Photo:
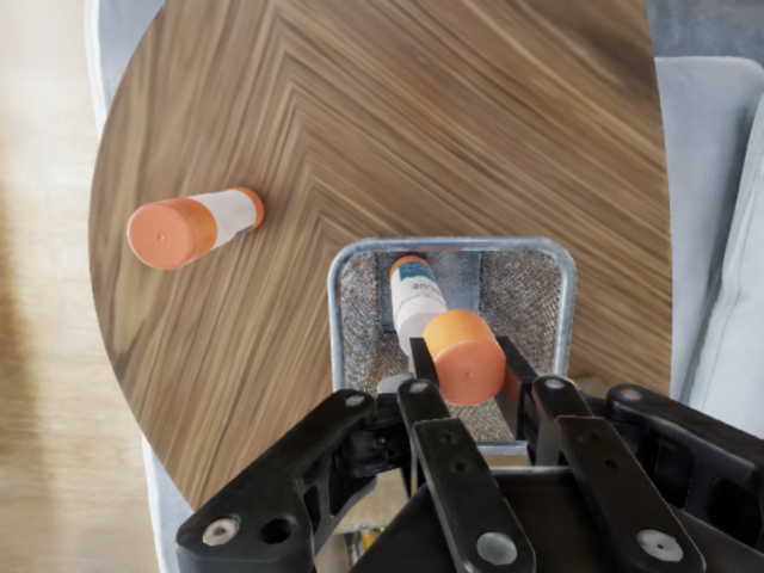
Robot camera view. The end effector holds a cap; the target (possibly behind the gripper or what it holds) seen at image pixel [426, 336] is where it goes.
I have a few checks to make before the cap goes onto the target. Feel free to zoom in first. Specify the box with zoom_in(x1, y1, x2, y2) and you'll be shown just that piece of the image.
zoom_in(330, 220, 520, 410)
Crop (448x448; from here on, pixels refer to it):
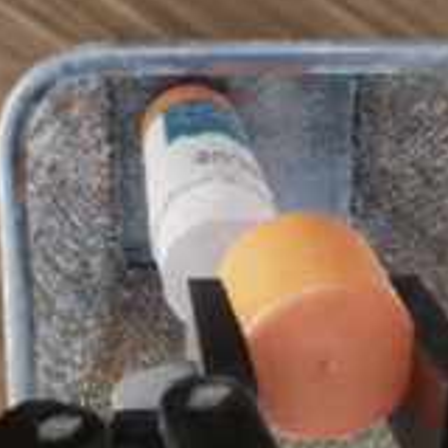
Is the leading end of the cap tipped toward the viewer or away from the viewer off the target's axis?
Toward
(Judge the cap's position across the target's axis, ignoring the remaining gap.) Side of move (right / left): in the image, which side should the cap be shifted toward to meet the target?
Left
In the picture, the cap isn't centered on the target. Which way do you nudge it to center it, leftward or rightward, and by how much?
Leftward, 11.2 mm
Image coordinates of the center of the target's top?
(226, 276)
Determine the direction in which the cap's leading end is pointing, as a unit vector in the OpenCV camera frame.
[-0.03, -0.35, 0.94]
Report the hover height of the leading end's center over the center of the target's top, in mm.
15.0 mm
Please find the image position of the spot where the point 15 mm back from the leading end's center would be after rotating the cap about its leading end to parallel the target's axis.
(313, 326)
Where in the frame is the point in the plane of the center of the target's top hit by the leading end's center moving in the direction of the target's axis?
(282, 252)
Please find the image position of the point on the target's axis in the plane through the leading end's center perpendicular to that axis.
(235, 311)
